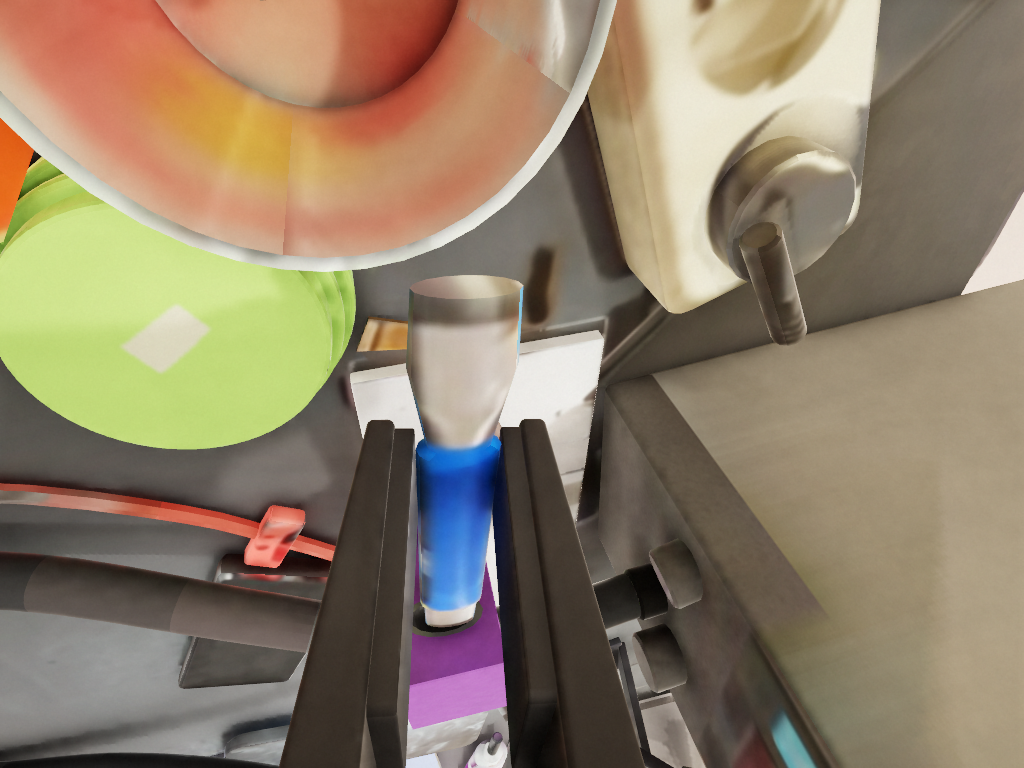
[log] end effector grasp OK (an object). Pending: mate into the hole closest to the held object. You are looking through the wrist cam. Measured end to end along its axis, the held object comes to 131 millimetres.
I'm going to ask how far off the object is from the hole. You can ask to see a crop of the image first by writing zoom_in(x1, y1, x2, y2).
zoom_in(340, 480, 560, 700)
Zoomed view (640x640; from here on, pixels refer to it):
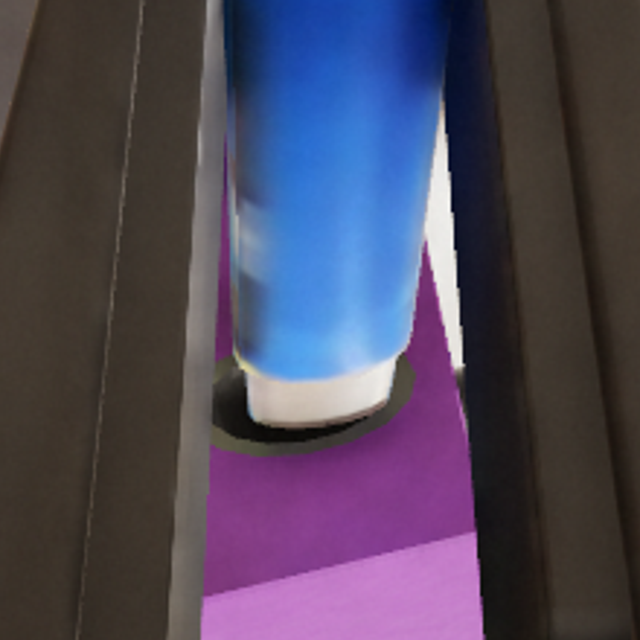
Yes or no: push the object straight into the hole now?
No. Swing the object's rear end 4° left and 13° away from the camera, pivoting on its leading end. Move the object 1.7 mm left and 3.1 mm away from the camera. Then push it straight in.
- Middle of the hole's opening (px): (299, 392)
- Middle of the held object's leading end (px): (319, 404)
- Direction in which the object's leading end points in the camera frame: [-0.10, 0.60, 0.79]
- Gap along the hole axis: 2.3 mm
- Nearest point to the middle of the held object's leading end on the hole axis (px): (297, 381)
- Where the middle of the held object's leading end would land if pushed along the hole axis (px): (322, 415)
